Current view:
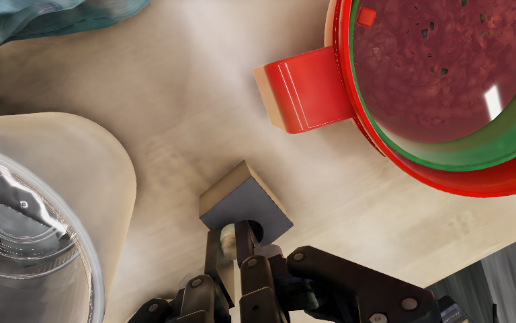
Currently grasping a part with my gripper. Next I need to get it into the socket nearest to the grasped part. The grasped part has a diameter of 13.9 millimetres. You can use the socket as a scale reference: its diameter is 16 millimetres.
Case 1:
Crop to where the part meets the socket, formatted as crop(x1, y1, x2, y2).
crop(180, 180, 280, 280)
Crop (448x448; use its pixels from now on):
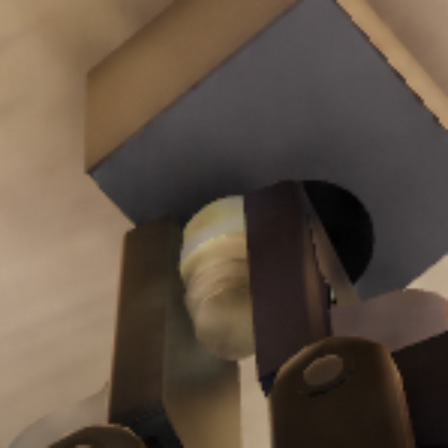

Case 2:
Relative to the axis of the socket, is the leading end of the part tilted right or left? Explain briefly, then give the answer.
Leading end at (239, 246)
20 mm back along its center line: (233, 322)
If it were straight, that would be at (253, 324)
The difference has a component of 19.2 px left
At about 9.4 px/mm, that's 19.2 / 9.4 = 2.0 mm
Its rear end leans asin(2.0 / 20) = 6° that way, so its leading end points right
Answer: Right

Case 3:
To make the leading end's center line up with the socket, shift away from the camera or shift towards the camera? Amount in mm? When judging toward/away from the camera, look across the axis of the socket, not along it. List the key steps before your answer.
Leading end at (239, 246), socket at (308, 242)
Gap along the axis ≈ 1.6 mm
Pushed straight in, it lands at (237, 240)
Its miss has a component of 19.0 px towards the camera
Scale that way ≈ 7.69 px/mm
Offset = 19.0 / 7.69 = 2.5 mm
Answer: Away, 2.5 mm

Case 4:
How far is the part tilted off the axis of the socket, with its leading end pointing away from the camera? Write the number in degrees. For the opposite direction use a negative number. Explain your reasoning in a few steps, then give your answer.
Leading end at (239, 246)
20 mm back along its center line: (233, 322)
If it were straight, that would be at (253, 324)
The difference has a component of 6.8 px towards the camera
At about 8.48 px/mm, that's 6.8 / 8.48 = 0.8 mm
Its rear end leans asin(0.8 / 20) = 2° that way, so its leading end points away from the camera
Answer: +2

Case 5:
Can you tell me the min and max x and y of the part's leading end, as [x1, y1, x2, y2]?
[181, 192, 296, 299]

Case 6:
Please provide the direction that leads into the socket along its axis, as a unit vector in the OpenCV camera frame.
[-0.14, -0.24, 0.96]
